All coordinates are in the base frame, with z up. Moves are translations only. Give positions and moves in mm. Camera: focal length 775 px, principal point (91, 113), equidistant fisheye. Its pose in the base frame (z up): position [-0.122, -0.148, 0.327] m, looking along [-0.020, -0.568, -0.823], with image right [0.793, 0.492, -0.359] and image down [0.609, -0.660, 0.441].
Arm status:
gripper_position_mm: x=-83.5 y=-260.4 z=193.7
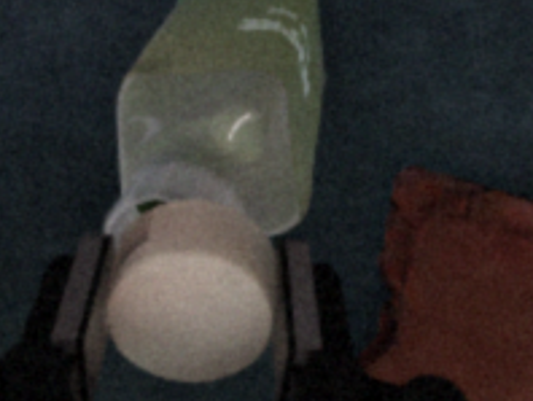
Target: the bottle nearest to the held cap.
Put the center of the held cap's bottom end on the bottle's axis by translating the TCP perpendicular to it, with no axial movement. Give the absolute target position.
x=-90.4 y=-264.6 z=193.7
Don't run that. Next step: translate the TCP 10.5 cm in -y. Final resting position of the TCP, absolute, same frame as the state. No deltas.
x=-83.5 y=-365.4 z=193.7
